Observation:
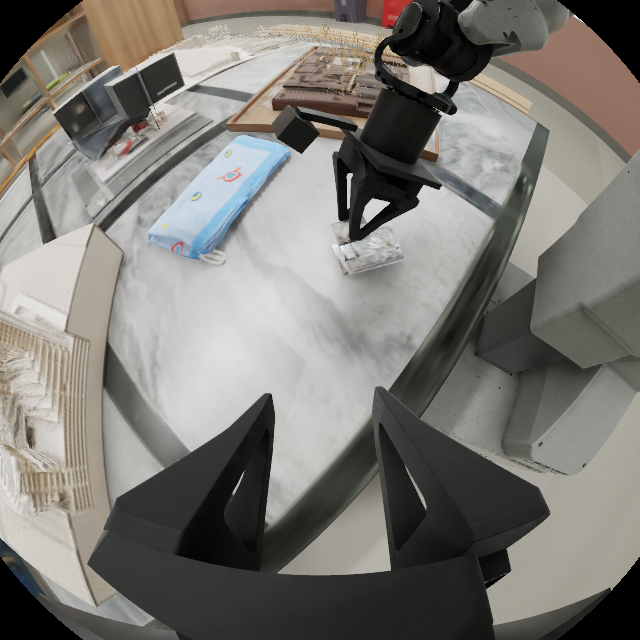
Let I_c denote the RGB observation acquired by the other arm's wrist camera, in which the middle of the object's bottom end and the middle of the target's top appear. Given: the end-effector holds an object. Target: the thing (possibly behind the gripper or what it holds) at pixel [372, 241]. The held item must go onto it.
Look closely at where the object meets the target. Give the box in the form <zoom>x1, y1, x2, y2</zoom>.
<zoom>270, 130, 450, 310</zoom>
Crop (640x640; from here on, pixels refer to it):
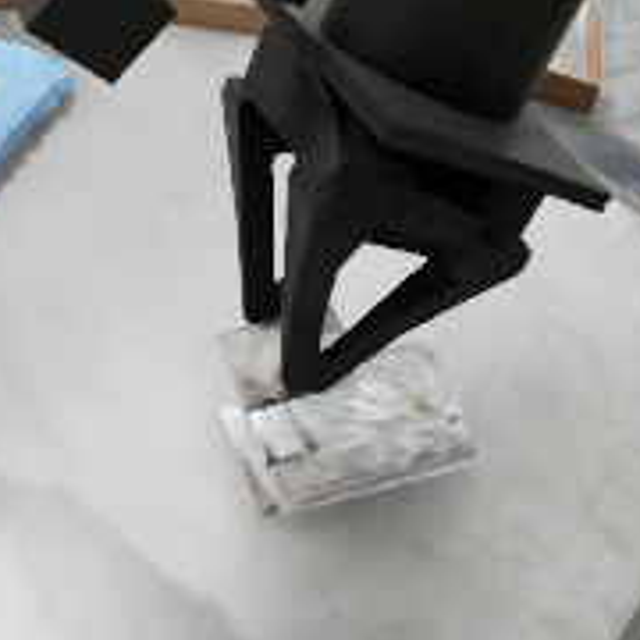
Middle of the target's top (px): [363, 396]
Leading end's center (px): [290, 365]
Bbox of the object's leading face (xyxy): [221, 320, 363, 414]
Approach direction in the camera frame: [0.02, 0.32, 0.95]
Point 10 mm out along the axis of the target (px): [367, 380]
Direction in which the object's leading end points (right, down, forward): [0.22, 0.47, 0.86]
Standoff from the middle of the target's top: 26.4 mm
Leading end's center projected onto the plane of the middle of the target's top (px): [284, 411]

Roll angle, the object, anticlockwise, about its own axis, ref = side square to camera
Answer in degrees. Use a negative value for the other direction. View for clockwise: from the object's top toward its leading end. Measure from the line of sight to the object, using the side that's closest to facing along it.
10

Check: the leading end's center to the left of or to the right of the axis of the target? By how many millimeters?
Left, 25.3 mm

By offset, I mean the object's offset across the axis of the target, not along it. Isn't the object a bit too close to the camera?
Yes

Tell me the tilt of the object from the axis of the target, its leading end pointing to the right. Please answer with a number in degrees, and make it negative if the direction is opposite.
13

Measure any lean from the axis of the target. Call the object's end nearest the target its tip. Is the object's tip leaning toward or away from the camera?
It's leaning toward the camera.

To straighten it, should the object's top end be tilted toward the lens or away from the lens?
Toward the lens, 7 degrees.
